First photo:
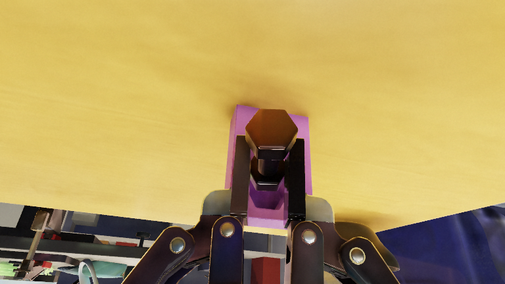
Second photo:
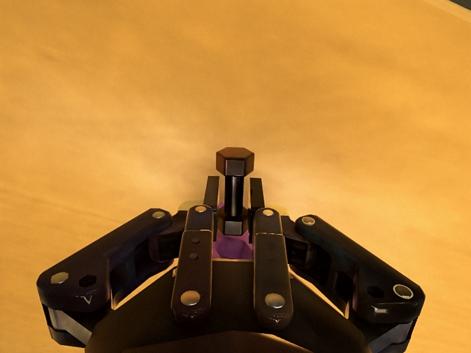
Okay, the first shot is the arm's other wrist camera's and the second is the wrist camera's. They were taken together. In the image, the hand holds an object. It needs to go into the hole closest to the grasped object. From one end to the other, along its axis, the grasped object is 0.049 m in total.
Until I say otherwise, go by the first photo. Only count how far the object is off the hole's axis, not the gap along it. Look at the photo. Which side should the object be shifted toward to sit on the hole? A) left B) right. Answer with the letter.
B
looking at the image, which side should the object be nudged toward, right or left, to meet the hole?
right
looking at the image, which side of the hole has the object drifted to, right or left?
left
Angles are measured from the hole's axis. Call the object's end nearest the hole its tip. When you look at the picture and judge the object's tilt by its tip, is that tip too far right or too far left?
The tip is too far right.
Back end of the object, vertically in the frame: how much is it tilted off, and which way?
3°, up
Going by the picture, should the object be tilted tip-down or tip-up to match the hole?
tip-up
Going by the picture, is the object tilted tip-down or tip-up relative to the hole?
tip-down
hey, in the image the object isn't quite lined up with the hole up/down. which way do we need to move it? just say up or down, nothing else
down
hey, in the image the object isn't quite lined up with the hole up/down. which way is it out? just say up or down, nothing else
up
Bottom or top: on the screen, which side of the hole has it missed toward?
top
